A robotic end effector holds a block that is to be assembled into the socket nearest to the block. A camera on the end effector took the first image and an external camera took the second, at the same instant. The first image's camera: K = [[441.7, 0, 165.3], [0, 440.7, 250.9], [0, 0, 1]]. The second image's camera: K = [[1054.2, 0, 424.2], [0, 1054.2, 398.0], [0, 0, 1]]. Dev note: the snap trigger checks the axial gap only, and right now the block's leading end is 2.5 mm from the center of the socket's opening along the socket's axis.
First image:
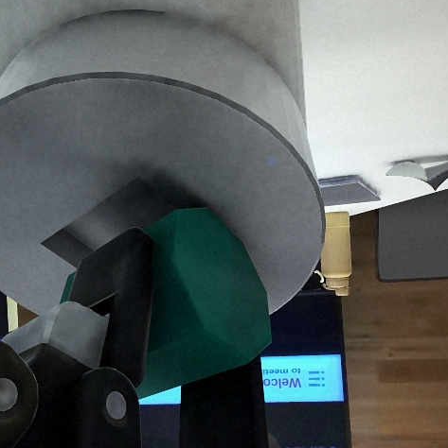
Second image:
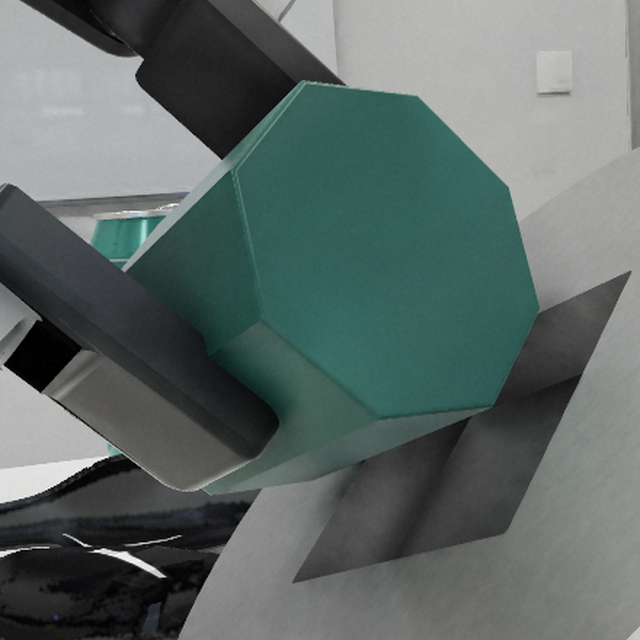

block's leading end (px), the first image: x=169, y=255
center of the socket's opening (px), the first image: x=133, y=250
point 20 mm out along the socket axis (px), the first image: x=124, y=305
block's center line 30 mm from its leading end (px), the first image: x=160, y=343
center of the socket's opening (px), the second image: x=454, y=433
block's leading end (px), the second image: x=417, y=402
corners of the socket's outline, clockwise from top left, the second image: x=421, y=367, x=633, y=269, x=506, y=533, x=290, y=584
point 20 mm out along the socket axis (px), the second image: x=335, y=321
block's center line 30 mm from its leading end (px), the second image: x=240, y=246
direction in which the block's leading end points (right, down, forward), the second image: [0.71, 0.62, 0.32]
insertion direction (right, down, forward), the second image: [0.69, 0.65, 0.32]
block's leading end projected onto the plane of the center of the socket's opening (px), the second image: x=430, y=414
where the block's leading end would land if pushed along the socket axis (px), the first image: x=170, y=248
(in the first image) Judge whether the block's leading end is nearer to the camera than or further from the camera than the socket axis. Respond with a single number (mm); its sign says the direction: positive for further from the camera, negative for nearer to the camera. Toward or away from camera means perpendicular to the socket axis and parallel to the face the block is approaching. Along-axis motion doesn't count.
-2.7
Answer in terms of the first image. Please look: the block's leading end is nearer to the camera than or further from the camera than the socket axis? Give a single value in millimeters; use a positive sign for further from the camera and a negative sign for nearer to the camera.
-2.7
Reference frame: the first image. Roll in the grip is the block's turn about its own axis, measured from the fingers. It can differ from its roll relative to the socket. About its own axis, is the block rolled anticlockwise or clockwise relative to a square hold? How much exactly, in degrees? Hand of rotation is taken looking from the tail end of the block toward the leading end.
anticlockwise, 1°
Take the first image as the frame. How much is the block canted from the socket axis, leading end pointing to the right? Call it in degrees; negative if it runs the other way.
1
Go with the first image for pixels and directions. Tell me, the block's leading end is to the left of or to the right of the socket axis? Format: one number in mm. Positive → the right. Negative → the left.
10.8
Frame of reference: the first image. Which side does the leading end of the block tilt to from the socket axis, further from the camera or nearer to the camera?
further
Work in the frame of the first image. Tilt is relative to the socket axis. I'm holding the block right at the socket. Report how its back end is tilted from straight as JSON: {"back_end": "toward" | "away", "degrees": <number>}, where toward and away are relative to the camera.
{"back_end": "toward", "degrees": 2}
